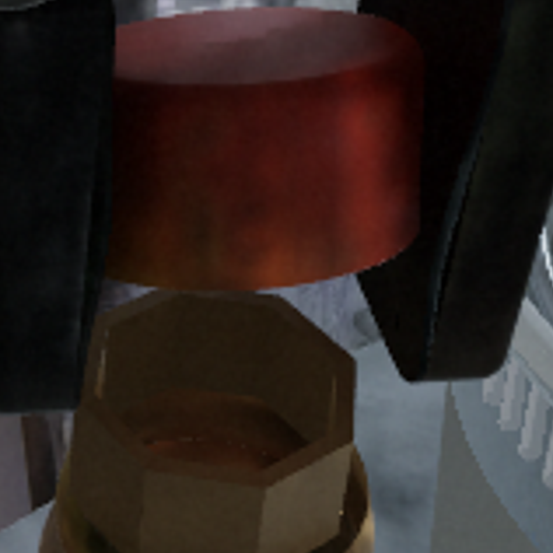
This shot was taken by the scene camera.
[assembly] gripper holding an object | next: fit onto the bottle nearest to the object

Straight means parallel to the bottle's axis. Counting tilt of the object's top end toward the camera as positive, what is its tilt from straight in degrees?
-21°

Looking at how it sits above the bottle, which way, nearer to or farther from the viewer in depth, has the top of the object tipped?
Away from the viewer

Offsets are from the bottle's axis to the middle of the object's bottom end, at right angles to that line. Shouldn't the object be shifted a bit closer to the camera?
Yes

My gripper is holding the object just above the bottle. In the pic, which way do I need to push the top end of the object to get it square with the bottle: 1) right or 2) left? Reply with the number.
1

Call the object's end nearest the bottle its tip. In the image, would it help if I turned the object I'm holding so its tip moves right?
No
